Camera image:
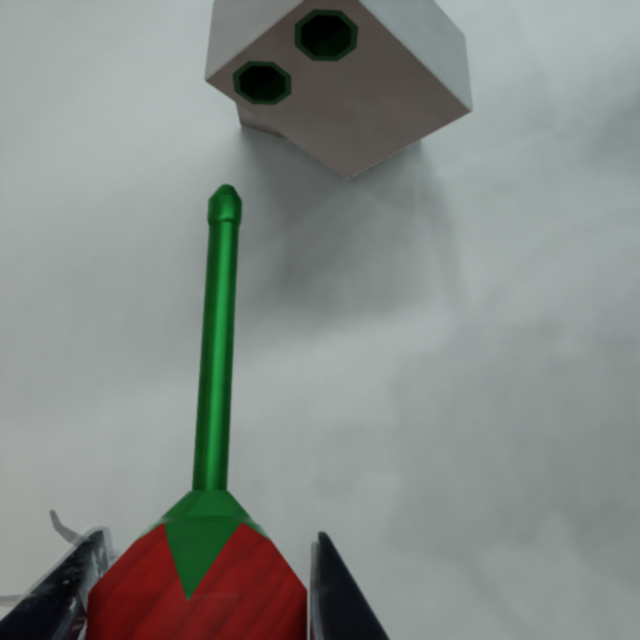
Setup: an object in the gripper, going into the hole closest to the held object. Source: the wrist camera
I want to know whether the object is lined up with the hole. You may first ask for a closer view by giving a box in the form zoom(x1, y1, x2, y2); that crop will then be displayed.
zoom(0, 0, 380, 380)
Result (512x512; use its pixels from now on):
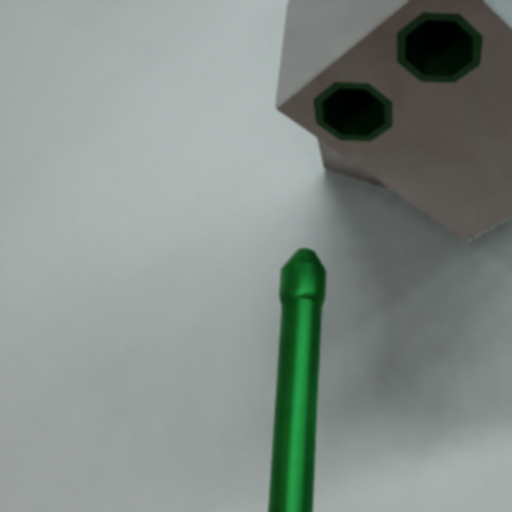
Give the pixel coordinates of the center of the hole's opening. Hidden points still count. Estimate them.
(353, 112)
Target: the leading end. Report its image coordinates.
(305, 252)
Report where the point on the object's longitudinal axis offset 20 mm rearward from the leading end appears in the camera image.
(297, 384)
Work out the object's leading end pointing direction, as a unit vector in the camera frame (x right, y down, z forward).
[-0.01, -0.93, 0.36]
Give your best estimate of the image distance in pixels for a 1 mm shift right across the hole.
6.7
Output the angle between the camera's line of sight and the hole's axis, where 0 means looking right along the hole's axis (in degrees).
46
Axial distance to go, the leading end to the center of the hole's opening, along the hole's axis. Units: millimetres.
26.6 mm
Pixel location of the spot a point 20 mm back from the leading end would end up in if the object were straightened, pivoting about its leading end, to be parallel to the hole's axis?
(293, 380)
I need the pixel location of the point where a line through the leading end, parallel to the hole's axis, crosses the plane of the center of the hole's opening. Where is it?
(318, 106)
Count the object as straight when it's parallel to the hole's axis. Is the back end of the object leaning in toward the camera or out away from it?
away
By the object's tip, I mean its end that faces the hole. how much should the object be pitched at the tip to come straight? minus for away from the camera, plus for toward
-3°
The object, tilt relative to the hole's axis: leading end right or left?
Left
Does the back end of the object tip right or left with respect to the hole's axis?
Right
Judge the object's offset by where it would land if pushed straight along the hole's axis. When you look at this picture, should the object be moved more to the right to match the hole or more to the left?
right
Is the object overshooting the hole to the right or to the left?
left
